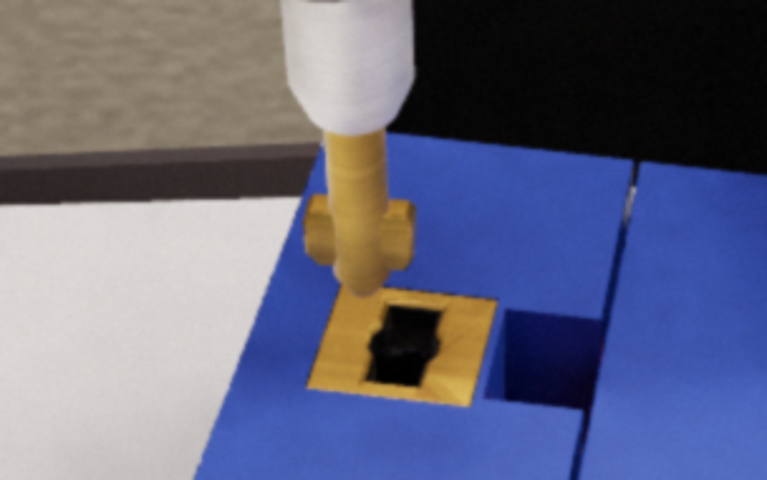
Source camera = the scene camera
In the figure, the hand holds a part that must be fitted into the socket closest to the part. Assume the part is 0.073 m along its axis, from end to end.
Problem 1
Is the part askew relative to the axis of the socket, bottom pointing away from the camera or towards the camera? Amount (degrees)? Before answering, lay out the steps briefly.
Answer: If it were straight, the part would be seen about 50° from end-on
It's seen about 45° from end-on
Its upper end leans 50 - 45 = 5° towards the camera, so its bottom points away from the camera
Answer: away, 5°

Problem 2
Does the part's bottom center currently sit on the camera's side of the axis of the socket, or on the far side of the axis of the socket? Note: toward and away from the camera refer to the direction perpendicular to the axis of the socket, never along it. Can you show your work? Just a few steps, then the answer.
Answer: Bottom at (364, 288), socket at (404, 342)
Gap along the axis ≈ 11.4 mm
Pushed straight in, it lands at (367, 369)
Its miss has a component of 25.6 px towards the camera
Scale that way ≈ 6.12 px/mm
Offset = 25.6 / 6.12 = 4.2 mm
Answer: camera's side

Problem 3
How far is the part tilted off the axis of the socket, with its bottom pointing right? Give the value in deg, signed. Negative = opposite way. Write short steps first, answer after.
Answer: Bottom at (364, 288)
30 mm back along its center line: (350, 66)
If it were straight, that would be at (354, 50)
The difference has a component of 3.9 px left
At about 10.57 px/mm, that's 3.9 / 10.57 = 0.4 mm
Its upper end leans asin(0.4 / 30) = 1° that way, so its bottom points right
Answer: 1

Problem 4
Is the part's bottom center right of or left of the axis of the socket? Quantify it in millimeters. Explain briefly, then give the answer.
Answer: Bottom at (364, 288), socket at (404, 342)
Gap along the axis ≈ 11.4 mm
Pushed straight in, it lands at (367, 369)
Its miss has a component of 37.5 px left
Scale that way ≈ 9.26 px/mm
Offset = 37.5 / 9.26 = 4.0 mm
Answer: left, 4.0 mm
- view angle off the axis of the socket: 48°
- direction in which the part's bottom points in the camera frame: [-0.07, 0.70, 0.71]
